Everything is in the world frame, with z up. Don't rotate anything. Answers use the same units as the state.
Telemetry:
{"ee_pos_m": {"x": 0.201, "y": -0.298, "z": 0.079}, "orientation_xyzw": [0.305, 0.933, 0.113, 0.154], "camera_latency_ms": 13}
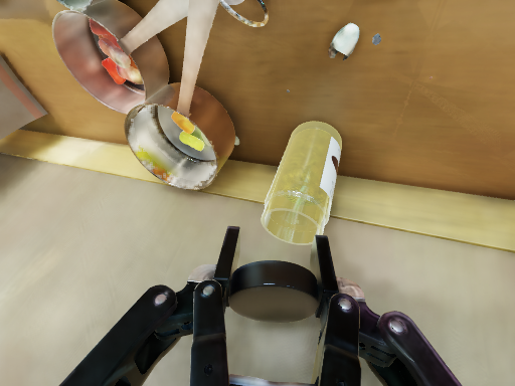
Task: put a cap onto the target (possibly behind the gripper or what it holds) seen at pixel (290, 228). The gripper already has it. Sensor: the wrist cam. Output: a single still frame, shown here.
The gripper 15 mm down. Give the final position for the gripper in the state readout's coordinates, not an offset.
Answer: {"x": 0.201, "y": -0.298, "z": 0.064}

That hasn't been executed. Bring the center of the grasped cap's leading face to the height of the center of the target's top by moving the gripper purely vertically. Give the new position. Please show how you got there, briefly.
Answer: Now at {"x": 0.201, "y": -0.298, "z": 0.079}
Move by {"x": 0.000, "y": 0.000, "z": -0.036}
x: 0.201 + 0.000 = 0.201
y: -0.298 + 0.000 = -0.298
z: 0.079 - 0.036 = 0.043
Answer: {"x": 0.201, "y": -0.298, "z": 0.043}
